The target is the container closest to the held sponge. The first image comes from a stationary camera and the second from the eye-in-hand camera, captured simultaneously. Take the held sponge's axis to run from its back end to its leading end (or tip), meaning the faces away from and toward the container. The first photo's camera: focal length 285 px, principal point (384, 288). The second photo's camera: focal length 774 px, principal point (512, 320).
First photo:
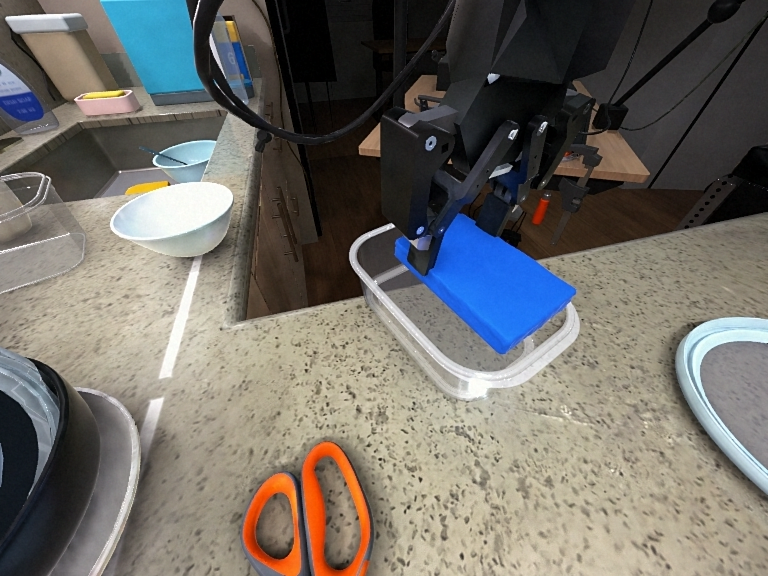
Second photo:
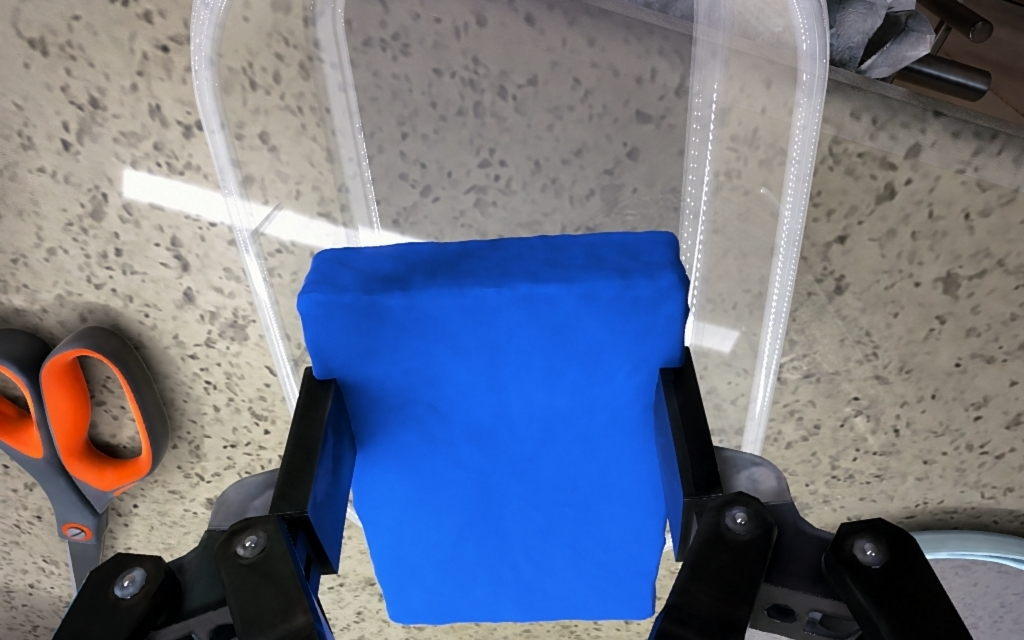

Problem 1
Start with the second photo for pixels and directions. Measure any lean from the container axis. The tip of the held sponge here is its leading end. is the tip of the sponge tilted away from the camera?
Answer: no
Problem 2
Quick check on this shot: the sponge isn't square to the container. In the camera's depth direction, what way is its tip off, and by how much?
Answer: Toward the camera, 1.8°
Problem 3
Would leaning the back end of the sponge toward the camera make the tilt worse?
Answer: No
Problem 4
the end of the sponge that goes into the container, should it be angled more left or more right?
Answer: right
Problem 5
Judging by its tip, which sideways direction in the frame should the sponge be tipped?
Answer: Right
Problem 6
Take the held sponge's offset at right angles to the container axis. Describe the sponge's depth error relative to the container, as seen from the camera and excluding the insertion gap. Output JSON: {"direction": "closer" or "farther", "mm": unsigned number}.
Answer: {"direction": "farther", "mm": 25}
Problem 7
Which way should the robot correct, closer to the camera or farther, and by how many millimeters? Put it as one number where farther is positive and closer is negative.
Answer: -25 mm
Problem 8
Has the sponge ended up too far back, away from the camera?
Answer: Yes
